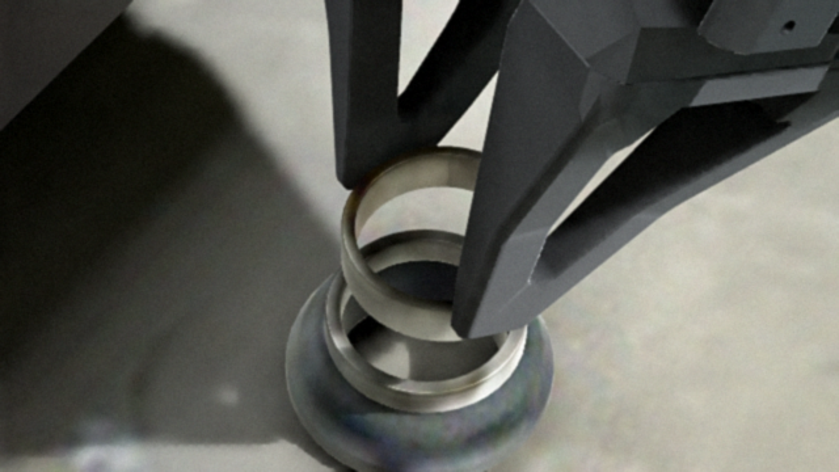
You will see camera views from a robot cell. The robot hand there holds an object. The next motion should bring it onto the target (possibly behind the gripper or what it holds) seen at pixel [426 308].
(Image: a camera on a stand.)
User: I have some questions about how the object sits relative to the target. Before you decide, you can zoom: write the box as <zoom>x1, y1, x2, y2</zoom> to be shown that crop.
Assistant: <zoom>160, 12, 620, 472</zoom>
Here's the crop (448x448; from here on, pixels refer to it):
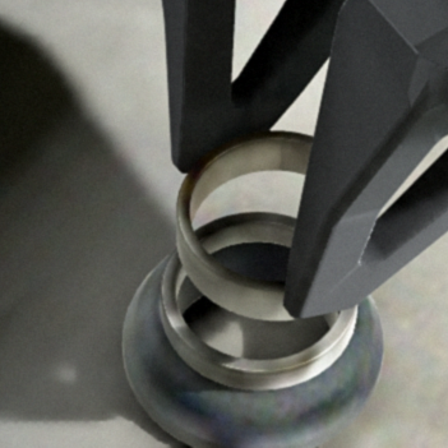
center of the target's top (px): (259, 289)
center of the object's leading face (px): (275, 239)
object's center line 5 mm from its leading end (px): (276, 222)
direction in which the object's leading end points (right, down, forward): [-0.02, 0.59, 0.80]
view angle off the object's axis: 35.9°
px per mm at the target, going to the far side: 4.6
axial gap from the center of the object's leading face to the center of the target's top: 13 mm
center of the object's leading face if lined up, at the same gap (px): (261, 245)
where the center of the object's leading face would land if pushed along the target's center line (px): (273, 283)
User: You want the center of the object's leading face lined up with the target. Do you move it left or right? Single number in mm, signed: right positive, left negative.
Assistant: -2
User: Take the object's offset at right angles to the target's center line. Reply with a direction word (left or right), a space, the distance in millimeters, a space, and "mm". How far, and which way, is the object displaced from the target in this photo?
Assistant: right 2 mm
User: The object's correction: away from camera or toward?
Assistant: Toward the camera.
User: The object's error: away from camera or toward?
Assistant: Away from the camera.
